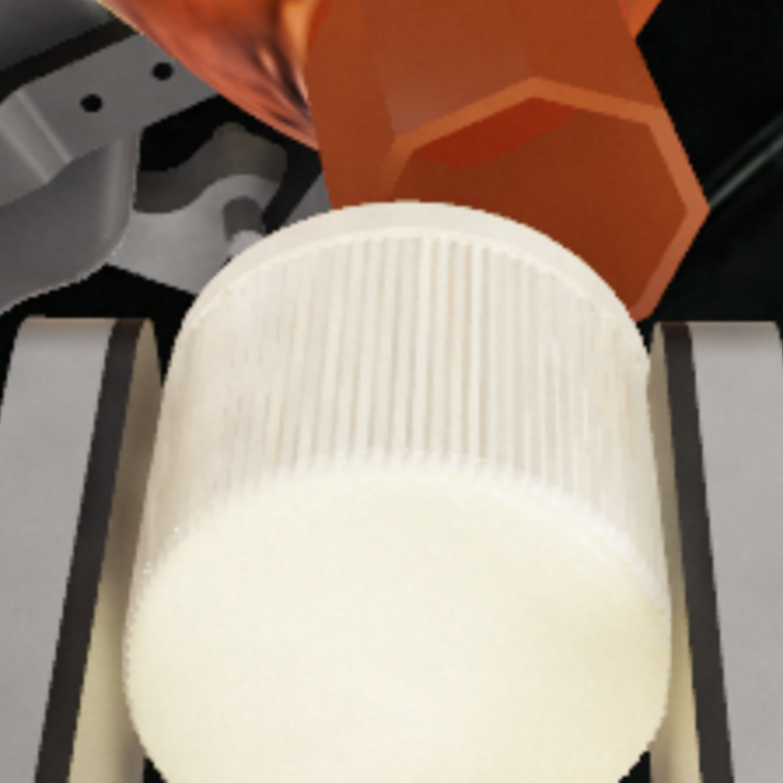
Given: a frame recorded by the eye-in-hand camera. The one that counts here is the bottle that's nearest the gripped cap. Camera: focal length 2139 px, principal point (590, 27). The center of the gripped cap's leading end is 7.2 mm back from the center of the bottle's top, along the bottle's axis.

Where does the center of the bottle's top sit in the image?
(530, 232)

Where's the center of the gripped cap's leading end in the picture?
(415, 398)

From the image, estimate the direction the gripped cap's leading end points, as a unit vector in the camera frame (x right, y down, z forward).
[-0.04, -0.46, 0.89]

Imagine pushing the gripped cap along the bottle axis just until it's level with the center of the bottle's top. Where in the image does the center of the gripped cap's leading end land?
(396, 324)

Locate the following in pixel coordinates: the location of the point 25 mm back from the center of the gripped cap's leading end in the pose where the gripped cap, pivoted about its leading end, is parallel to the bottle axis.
(493, 713)

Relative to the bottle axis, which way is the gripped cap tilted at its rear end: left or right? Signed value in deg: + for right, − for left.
-10

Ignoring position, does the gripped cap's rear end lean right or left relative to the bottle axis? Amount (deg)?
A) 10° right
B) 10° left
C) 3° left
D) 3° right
B

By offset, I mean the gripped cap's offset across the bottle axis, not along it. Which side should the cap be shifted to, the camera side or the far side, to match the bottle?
The camera side, 4 mm.

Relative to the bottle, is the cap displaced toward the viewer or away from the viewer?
Away from the viewer

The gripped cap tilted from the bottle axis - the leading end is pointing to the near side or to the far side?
Far side

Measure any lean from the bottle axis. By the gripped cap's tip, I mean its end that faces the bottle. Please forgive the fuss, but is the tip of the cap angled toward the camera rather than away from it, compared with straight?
No

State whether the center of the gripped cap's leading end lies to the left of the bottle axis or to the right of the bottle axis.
Left
